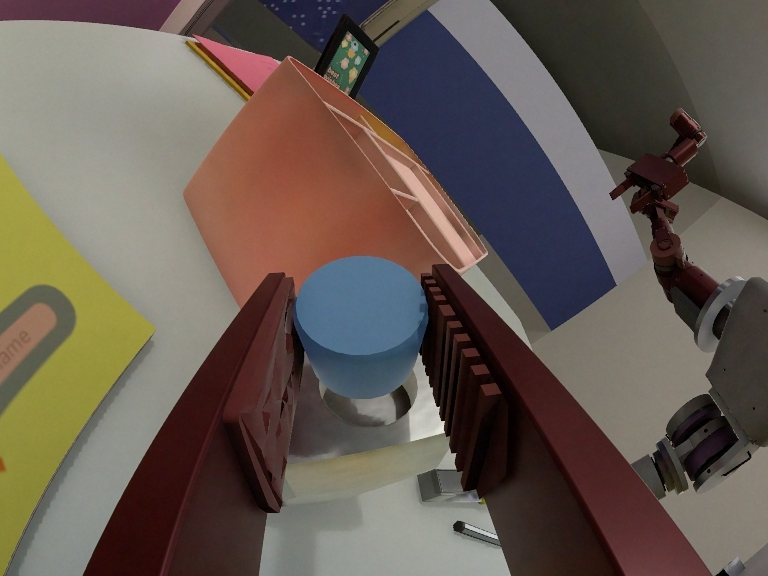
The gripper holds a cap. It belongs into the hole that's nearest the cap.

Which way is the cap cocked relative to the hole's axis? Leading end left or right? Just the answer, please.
right
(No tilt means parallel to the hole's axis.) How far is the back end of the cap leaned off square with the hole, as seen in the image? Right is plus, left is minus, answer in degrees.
-3°
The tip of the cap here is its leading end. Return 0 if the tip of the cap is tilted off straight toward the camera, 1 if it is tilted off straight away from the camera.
1
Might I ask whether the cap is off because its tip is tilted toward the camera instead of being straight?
No
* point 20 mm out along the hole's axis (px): (373, 337)
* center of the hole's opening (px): (368, 383)
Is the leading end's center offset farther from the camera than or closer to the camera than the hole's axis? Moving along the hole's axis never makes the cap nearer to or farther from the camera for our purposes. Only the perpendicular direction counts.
closer
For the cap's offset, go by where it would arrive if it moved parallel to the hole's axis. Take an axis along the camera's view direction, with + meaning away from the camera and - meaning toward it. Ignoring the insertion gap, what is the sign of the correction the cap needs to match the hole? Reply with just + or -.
+
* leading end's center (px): (363, 355)
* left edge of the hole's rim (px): (319, 378)
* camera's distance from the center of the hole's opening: 9.8 cm
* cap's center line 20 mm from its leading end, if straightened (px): (367, 295)
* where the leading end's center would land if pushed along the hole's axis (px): (361, 386)
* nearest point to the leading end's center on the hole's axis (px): (371, 351)
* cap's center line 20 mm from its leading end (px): (360, 302)
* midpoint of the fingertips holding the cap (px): (360, 315)
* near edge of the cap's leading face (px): (359, 401)
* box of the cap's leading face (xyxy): [312, 314, 414, 401]
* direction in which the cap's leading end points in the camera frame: [-0.02, 0.68, 0.73]
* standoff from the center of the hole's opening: 15 mm
